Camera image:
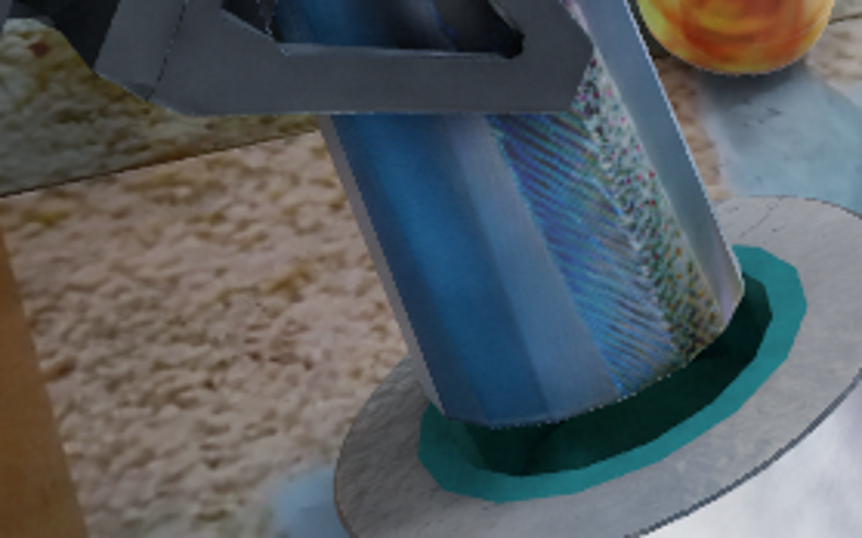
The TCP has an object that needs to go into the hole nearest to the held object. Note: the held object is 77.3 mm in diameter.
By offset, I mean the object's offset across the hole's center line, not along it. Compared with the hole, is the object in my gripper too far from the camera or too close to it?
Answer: It's too far from the camera.
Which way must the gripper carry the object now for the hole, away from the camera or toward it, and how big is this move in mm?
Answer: Toward the camera, 10 mm.
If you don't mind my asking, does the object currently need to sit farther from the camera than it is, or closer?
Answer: closer
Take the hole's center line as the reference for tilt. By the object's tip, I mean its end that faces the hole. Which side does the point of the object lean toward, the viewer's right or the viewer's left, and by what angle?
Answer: The viewer's left, 4°
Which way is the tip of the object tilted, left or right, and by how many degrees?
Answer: Left, 4 degrees
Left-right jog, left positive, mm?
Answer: -2 mm
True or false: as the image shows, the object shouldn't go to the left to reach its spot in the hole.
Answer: True
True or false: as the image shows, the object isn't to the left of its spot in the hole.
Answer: False
